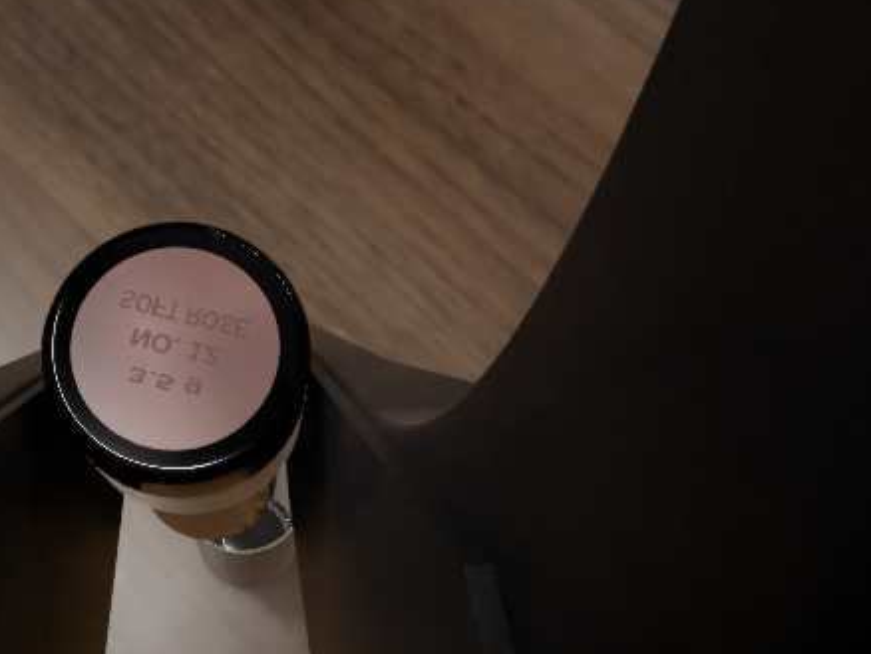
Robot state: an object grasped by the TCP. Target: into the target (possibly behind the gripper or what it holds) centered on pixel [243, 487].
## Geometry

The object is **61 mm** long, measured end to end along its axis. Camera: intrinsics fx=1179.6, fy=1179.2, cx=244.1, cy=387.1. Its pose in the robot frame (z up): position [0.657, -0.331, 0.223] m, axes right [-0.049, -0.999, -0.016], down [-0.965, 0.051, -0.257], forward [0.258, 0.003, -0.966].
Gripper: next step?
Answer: Tilt the object's top 3° toward the top of the picture, pivoting on its lower end. Shift the object 3 mm to the right and 3 mm toward the top of the picture. Then slide it straight in.
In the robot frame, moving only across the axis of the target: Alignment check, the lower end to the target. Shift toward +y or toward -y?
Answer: -y
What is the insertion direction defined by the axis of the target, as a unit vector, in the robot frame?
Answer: [0.00, 0.00, -1.00]
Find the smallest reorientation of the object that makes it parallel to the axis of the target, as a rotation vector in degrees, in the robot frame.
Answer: [0, 3, 0]
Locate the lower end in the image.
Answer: x=209, y=473
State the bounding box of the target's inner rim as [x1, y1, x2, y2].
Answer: [180, 426, 305, 549]
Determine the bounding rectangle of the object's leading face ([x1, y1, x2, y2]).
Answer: [142, 407, 276, 540]
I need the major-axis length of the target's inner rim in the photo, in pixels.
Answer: 126 px
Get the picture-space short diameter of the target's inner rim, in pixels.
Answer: 122 px
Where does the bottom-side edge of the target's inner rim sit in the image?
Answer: x=242, y=550
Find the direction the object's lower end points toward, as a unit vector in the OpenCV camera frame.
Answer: [0.01, 0.21, 0.98]
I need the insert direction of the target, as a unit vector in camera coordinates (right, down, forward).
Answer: [0.02, 0.26, 0.97]
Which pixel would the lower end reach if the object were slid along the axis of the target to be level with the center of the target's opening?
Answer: x=218, y=511
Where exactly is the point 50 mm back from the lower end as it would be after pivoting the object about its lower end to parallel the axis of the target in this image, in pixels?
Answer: x=180, y=351
